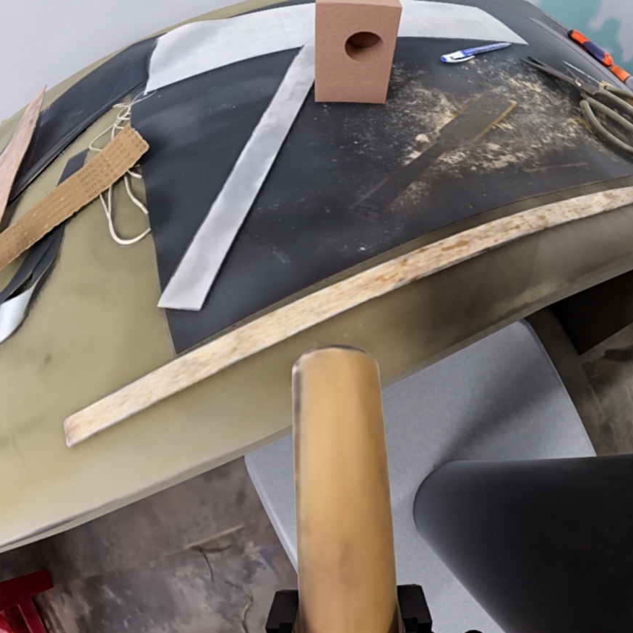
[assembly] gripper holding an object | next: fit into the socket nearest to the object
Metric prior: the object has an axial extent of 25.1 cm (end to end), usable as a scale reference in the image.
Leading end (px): (335, 359)
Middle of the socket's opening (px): (364, 46)
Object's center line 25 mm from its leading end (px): (337, 423)
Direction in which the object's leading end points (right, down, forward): [-0.06, -0.90, 0.43]
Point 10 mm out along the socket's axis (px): (365, 51)
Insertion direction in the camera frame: [-0.04, -0.97, 0.24]
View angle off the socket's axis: 24 deg
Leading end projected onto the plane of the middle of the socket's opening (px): (335, 37)
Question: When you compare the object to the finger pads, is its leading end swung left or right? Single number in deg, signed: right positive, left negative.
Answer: 0
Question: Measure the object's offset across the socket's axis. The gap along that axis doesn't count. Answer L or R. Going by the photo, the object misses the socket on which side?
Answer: L
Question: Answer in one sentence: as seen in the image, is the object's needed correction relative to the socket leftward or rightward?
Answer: Its needed correction is rightward.
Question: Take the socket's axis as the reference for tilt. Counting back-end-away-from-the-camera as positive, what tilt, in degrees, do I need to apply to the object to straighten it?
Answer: 11 degrees
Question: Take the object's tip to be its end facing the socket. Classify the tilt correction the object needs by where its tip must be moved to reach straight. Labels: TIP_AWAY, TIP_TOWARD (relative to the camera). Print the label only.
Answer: TIP_TOWARD
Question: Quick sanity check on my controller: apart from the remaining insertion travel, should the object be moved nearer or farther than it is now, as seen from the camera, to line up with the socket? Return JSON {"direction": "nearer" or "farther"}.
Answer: {"direction": "farther"}
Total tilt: 11 deg
